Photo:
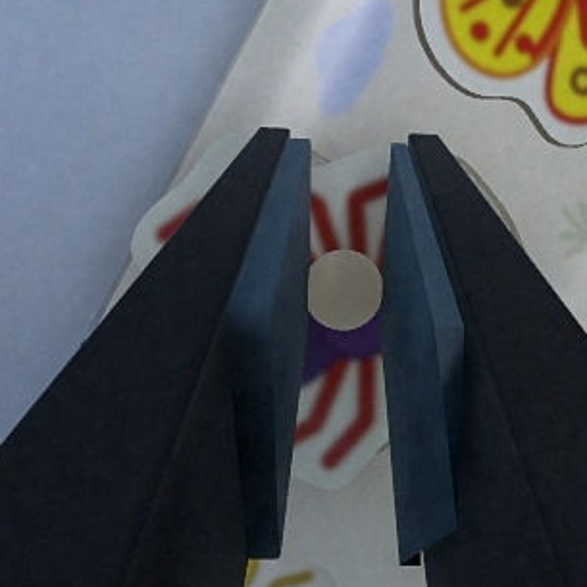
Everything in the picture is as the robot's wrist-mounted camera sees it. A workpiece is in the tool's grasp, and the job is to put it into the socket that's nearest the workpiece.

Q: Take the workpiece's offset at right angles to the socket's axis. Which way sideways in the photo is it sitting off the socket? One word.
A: left
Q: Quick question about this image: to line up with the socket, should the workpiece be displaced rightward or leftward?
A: It should be displaced rightward.
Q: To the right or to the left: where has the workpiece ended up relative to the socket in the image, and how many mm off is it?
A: To the left, 9.9 mm
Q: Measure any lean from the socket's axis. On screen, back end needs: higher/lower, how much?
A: Lower, 2°
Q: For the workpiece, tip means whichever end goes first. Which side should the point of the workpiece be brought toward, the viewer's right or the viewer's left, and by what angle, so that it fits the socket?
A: The viewer's left, 10°
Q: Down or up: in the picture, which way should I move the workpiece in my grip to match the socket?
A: down
